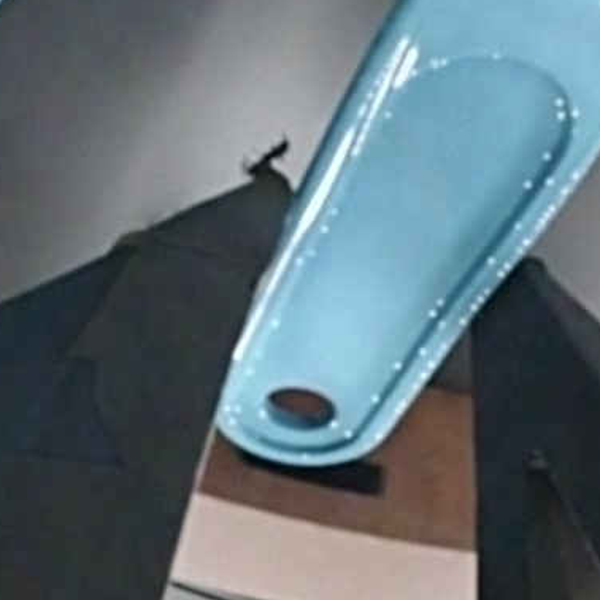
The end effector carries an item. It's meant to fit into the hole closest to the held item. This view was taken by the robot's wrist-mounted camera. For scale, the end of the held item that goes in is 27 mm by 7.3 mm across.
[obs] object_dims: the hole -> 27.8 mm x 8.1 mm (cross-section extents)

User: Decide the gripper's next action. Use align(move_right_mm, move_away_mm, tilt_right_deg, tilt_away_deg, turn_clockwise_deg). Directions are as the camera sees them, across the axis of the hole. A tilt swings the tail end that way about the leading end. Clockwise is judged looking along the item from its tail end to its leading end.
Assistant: align(8.4, 15.0, -3, -3, 0)
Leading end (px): [270, 442]
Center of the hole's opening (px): [312, 466]
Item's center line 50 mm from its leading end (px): [407, 237]
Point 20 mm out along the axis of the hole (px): [344, 417]
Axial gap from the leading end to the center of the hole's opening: 24 mm
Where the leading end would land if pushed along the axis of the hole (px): [240, 500]
